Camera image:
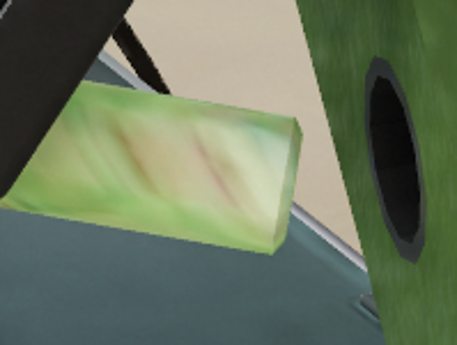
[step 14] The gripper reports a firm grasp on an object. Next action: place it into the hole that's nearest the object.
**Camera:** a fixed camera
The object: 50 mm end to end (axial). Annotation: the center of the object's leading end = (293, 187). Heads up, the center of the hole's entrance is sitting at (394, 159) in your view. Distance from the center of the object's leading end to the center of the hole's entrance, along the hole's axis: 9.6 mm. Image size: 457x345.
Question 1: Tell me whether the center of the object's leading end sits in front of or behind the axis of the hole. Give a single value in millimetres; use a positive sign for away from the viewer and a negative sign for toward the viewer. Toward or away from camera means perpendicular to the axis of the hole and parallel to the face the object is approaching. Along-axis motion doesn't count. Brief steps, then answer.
Leading end at (293, 187), hole at (394, 159)
Gap along the axis ≈ 9.6 mm
Pushed straight in, it lands at (385, 171)
Its miss has a component of 11.0 px away from the viewer
Scale that way ≈ 2.45 px/mm
Offset = 11.0 / 2.45 = 4.5 mm
=> 4.5
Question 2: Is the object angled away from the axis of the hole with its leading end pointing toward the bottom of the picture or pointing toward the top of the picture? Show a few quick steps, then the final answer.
Leading end at (293, 187)
20 mm back along its center line: (95, 153)
If it were straight, that would be at (99, 221)
The difference has a component of 68.5 px toward the top of the picture
At about 10.11 px/mm, that's 68.5 / 10.11 = 6.8 mm
Its rear end leans asin(6.8 / 20) = 20° that way, so its leading end points toward the bottom of the picture
=> Down
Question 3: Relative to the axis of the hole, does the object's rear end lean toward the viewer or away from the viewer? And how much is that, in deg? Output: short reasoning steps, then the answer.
If it were straight, the object would be seen about 77° from end-on
It's seen about 91° from end-on
Its rear end leans 91 - 77 = 14° away from the viewer, so its leading end points toward the viewer
=> 14 deg away
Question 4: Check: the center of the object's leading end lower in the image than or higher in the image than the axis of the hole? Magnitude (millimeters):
1.0 mm lower
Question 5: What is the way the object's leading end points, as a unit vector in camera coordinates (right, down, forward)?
[0.99, 0.17, 0.00]
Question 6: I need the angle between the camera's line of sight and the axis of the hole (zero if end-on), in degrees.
76
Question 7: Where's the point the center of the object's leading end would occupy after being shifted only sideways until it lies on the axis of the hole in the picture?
(302, 176)
